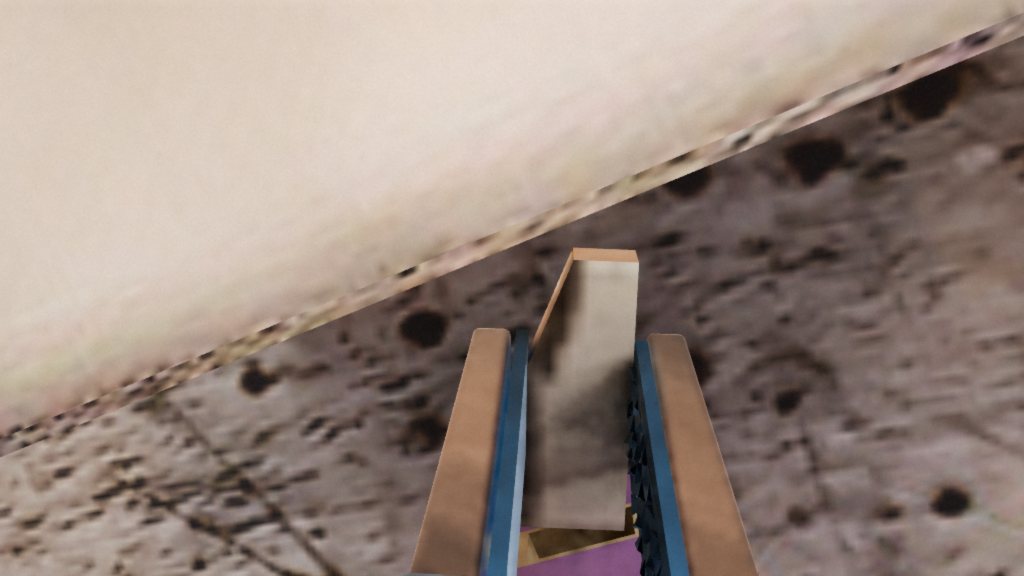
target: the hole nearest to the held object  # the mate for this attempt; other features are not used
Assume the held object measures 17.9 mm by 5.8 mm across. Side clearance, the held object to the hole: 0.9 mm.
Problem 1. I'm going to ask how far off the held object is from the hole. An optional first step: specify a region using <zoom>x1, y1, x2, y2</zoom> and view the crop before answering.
<zoom>280, 116, 740, 576</zoom>
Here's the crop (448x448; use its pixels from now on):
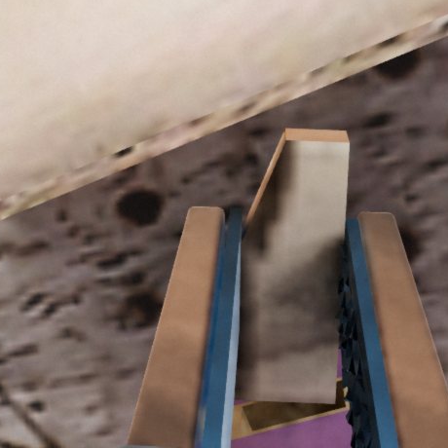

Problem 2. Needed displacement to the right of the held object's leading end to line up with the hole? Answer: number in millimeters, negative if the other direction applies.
0

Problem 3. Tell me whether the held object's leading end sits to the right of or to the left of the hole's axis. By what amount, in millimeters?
0 mm

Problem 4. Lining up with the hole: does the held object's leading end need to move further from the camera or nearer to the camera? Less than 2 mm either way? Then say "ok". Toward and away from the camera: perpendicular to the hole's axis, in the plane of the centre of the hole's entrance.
ok

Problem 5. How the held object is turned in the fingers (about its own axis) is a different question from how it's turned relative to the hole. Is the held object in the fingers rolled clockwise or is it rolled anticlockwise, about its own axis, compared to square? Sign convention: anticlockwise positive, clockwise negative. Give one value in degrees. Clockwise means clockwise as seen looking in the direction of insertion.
0.7

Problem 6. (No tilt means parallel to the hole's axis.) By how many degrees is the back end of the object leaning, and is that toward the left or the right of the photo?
19.9°, toward the right.

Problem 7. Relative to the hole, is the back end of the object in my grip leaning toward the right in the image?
Yes

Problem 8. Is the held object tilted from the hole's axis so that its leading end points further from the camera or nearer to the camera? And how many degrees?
4.7° further

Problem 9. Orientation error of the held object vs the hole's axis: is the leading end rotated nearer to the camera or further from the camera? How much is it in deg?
4.7° further
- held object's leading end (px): (284, 391)
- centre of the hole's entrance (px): (291, 406)
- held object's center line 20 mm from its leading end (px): (287, 296)
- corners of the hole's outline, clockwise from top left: (241, 406), (341, 380), (345, 406), (240, 434)
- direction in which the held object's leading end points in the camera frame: [0.00, 0.93, 0.37]
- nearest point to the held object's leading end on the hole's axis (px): (285, 391)
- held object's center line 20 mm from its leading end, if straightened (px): (247, 301)
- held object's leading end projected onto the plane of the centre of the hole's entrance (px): (290, 406)
